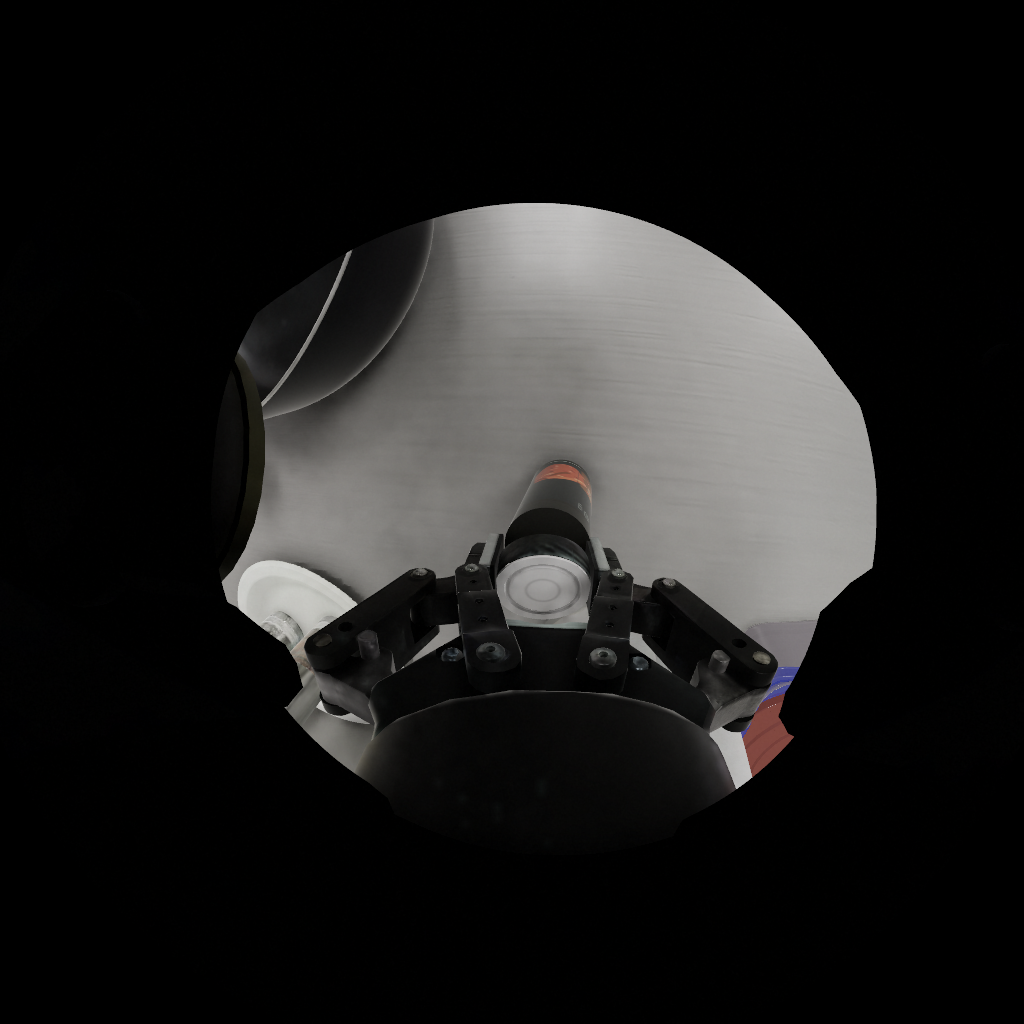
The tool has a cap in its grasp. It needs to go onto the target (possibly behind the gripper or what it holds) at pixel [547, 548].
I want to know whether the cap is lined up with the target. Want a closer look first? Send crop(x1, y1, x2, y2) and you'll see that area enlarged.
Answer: crop(470, 440, 670, 640)
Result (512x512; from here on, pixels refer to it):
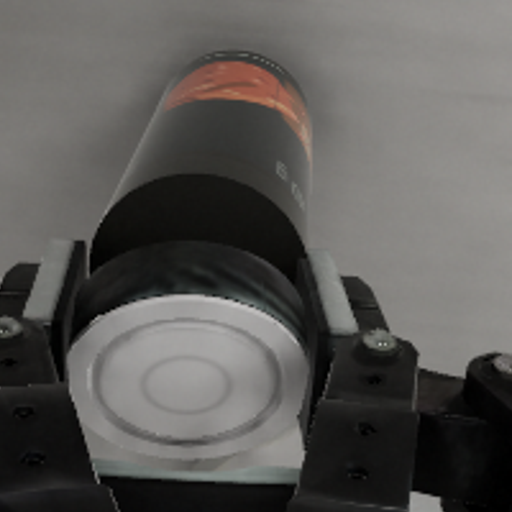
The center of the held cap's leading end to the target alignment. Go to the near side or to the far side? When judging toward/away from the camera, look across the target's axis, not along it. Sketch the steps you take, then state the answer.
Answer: Leading end at [187, 328], target at [197, 277]
Gap along the axis ≈ 12.2 mm
Pushed straight on, it lands at [195, 295]
Its miss has a component of 17.5 px to the far side
Scale that way ≈ 4.88 px/mm
Offset = 17.5 / 4.88 = 3.6 mm
Answer: near side
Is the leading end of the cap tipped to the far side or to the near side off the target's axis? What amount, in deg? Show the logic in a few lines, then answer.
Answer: Leading end at [187, 328]
10 mm back along its center line: [186, 373]
If it were straight, that would be at [179, 360]
The difference has a component of 13.0 px to the far side
At about 5.15 px/mm, that's 13.0 / 5.15 = 2.5 mm
Its tail end leans asin(2.5 / 10) = 14° that way, so its leading end points to the near side
Answer: near side, 14°
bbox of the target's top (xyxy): [88, 172, 309, 371]
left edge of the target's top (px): [88, 251]
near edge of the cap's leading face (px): [213, 242]
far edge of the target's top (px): [175, 369]
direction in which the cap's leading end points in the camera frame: [0.07, -0.62, 0.78]
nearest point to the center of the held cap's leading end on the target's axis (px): [189, 310]
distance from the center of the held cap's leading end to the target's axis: 3.6 mm
